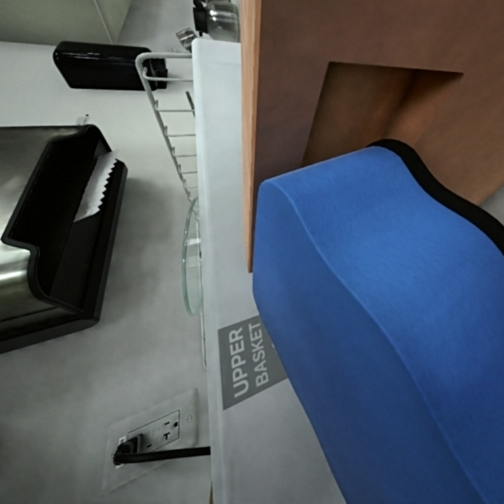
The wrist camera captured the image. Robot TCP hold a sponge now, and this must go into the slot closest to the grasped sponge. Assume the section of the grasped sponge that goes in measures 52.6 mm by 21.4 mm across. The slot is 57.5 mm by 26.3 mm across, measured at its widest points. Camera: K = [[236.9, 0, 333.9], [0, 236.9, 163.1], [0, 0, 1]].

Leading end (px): (300, 228)
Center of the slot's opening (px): (348, 181)
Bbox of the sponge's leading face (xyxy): [250, 135, 372, 293]
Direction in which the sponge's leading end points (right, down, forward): [-0.59, -0.66, 0.46]
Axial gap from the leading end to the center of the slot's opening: 6.8 mm
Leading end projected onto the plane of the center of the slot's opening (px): (292, 202)
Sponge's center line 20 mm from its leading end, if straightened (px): (331, 338)

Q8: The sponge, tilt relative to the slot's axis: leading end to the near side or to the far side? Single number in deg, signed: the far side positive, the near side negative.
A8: -3.8

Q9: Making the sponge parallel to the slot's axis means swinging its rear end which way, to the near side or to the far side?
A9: Near side

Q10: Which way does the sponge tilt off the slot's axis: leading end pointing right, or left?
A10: Left

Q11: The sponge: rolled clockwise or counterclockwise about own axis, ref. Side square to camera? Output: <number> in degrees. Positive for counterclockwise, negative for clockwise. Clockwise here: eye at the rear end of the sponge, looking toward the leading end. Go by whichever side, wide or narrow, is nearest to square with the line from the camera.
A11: -23.2
